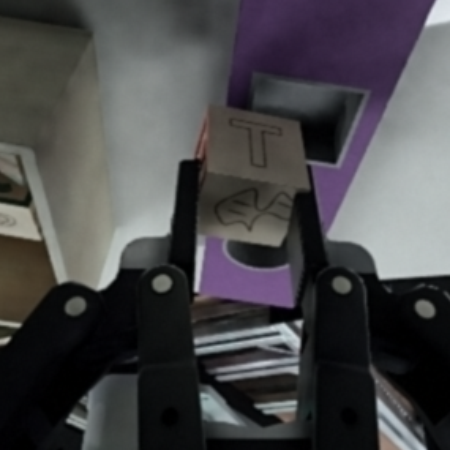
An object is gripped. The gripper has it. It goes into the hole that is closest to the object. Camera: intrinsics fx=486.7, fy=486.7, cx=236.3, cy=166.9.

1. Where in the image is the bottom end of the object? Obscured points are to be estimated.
(242, 144)

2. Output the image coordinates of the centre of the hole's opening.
(300, 124)

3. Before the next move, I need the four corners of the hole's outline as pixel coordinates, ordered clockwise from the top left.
(257, 76), (365, 94), (336, 164), (243, 150)

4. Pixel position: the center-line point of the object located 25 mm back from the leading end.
(244, 201)

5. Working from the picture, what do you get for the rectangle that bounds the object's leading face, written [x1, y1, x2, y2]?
[190, 102, 299, 179]

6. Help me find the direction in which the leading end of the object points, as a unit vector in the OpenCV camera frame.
[-0.01, -0.72, 0.69]

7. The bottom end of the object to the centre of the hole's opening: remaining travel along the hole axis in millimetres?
10.9 mm

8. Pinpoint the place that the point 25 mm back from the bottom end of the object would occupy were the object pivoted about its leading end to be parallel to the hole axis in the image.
(236, 201)

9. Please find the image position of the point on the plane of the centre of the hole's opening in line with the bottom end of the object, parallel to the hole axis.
(245, 122)

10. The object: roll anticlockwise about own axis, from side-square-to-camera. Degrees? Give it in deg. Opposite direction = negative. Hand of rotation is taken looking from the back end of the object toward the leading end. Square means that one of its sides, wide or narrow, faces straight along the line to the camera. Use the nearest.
-17

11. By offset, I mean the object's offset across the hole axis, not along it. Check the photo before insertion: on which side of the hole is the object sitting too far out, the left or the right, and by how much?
The left, 19.1 mm

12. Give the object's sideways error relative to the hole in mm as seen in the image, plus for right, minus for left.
-19.1 mm

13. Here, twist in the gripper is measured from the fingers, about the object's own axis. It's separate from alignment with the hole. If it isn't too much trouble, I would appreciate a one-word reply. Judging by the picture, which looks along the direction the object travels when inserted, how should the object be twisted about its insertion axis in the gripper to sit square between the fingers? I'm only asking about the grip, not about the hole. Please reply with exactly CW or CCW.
CCW

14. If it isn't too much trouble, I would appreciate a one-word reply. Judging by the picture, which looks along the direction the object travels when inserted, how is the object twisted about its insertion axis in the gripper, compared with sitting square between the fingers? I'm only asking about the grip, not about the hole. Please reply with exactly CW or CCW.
CW

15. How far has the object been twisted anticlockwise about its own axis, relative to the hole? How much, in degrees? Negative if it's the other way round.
-8

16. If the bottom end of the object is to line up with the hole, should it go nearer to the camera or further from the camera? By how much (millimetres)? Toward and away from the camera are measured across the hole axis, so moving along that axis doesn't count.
nearer, 0.6 mm

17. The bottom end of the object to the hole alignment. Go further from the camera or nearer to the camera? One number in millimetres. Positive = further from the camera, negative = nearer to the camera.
-0.6

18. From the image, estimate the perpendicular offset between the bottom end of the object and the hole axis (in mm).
19.2 mm
